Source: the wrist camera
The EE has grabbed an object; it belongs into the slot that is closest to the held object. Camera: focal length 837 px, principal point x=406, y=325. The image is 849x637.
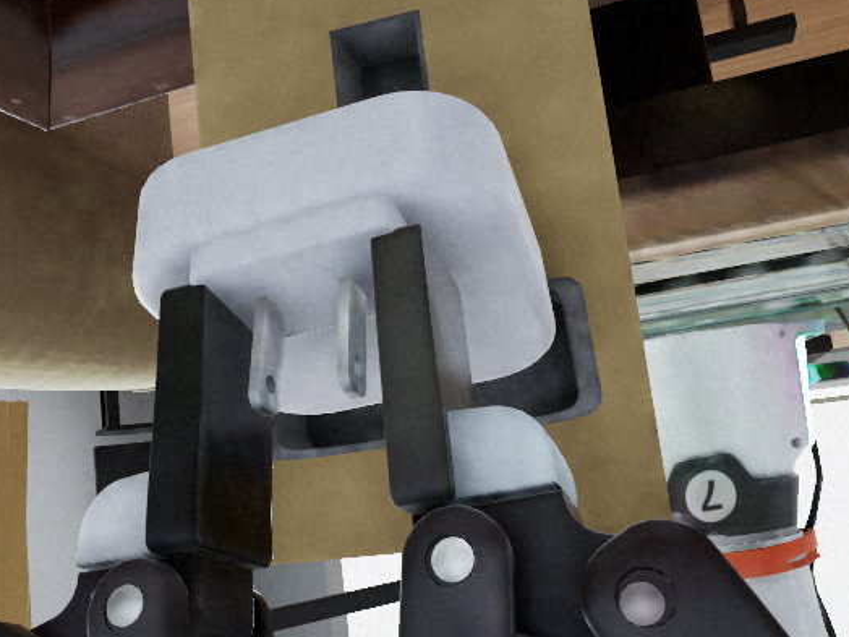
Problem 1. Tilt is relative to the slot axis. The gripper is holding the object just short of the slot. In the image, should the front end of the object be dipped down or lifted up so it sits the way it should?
up

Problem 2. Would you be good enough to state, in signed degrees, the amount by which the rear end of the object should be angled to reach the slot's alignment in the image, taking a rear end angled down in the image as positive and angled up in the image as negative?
+19°

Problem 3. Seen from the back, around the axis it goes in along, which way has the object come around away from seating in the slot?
Counterclockwise

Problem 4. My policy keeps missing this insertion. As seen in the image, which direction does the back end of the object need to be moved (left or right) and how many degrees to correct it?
Right, 5 degrees

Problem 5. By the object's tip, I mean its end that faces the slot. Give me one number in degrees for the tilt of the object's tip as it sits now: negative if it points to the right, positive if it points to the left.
-5°

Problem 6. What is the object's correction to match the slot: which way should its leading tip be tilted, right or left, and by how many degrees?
Left, 5 degrees

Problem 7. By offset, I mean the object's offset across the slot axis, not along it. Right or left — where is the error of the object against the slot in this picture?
Right

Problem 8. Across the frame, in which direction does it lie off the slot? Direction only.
right

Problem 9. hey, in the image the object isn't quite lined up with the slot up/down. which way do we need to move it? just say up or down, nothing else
down

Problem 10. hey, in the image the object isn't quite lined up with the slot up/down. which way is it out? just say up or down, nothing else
up
